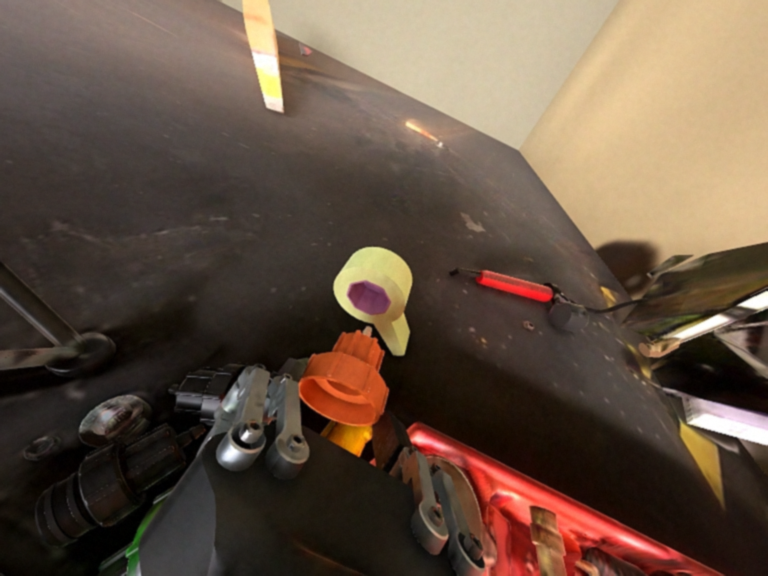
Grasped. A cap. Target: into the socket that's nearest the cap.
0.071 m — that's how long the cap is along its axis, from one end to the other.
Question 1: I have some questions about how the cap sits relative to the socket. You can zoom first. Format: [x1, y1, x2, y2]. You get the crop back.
[280, 260, 460, 440]
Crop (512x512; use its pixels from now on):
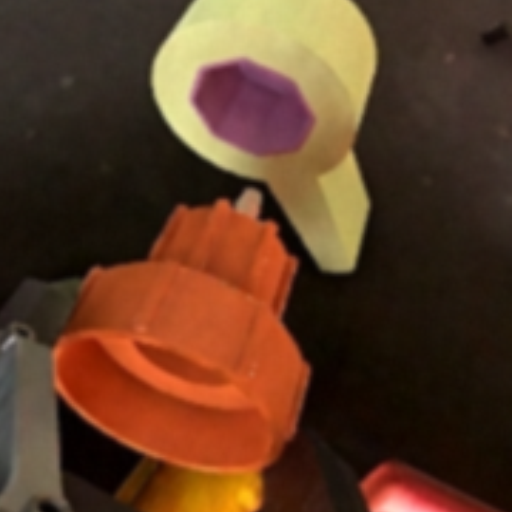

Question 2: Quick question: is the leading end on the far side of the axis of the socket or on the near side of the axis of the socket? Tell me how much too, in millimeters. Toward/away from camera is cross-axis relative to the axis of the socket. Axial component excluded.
Far side, 5 mm

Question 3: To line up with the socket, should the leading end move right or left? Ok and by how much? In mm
Left, 13 mm

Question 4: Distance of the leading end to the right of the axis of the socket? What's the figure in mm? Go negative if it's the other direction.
13

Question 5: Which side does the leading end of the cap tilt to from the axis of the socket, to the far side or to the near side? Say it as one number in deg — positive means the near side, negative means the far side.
-4

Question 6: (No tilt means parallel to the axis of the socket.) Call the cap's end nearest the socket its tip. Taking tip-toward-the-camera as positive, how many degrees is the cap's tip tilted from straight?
-4 degrees
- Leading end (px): x=253, y=195
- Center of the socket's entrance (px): x=250, y=110
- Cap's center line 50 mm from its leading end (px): x=194, y=330
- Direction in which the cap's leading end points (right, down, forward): [0.26, -0.57, 0.78]
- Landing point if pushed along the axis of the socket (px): x=279, y=132
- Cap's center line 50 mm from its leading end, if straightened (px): x=193, y=337
